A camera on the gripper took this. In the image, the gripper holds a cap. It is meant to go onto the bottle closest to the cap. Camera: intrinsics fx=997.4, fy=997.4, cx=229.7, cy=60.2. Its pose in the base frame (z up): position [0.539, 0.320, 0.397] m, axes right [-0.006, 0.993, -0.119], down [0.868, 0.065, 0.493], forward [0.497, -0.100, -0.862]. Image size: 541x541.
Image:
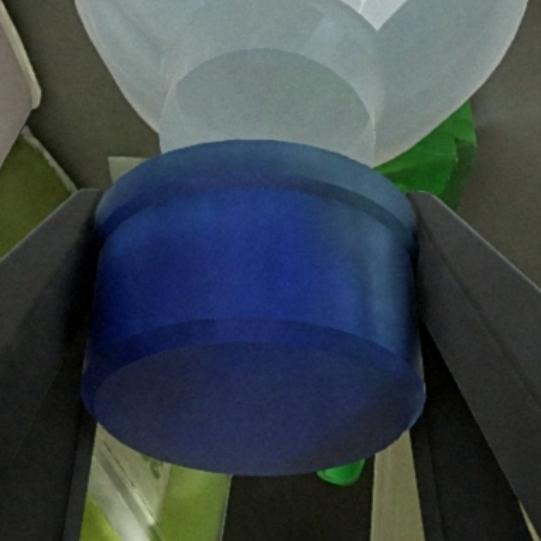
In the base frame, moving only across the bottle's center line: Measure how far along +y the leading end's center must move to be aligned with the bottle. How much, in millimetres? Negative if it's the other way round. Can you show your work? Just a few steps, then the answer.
Move right ≈ -0.4 mm, along [0.10, 0.99, 0.00]
Move farther from the camera ≈ -3.5 mm, along [0.99, -0.10, 0.00]
y: -0.4 × 0.99 + -3.5 × -0.1 = 0.0 mm
=> 0.0

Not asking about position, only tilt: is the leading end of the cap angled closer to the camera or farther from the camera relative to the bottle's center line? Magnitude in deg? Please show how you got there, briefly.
If it were straight, the cap would be seen about 40° from end-on
It's seen about 57° from end-on
Its rear end leans 57 - 40 = 17° farther from the camera, so its leading end points closer to the camera
=> 17 degrees closer

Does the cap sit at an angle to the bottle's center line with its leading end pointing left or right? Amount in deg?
6 degrees left

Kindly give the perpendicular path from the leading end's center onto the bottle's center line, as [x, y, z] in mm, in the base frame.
[-3.5, -0.1, 0.0]

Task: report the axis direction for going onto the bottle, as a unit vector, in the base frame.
[0.00, 0.00, -1.00]

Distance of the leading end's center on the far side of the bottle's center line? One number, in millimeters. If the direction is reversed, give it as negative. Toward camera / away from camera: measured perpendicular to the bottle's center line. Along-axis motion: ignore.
3.5

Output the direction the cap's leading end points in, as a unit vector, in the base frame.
[-0.30, -0.08, -0.95]

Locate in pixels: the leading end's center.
(254, 239)

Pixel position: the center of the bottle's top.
(265, 143)

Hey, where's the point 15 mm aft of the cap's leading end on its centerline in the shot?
(252, 367)

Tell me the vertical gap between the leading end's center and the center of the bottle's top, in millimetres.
13.5

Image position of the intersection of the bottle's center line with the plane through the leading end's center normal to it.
(254, 213)

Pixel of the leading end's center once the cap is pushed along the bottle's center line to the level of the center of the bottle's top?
(265, 167)

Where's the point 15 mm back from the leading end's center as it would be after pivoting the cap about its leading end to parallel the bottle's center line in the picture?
(239, 339)
